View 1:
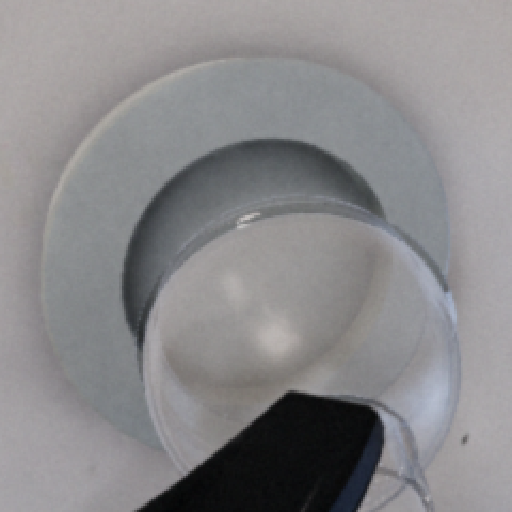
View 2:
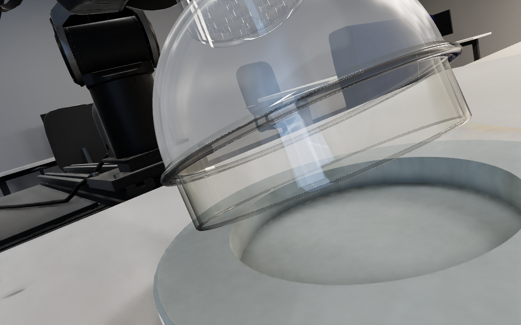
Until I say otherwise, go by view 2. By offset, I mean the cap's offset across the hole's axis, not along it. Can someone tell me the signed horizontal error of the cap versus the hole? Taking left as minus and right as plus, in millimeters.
-8.6 mm

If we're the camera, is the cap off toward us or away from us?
toward us

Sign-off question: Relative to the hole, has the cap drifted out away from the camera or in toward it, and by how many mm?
In toward the camera, 5.8 mm

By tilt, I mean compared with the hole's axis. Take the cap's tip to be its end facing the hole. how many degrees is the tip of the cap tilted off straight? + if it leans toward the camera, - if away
+12°

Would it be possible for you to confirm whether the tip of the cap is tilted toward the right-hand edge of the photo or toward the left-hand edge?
It is tilted toward the right-hand edge.

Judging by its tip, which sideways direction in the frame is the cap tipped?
Right
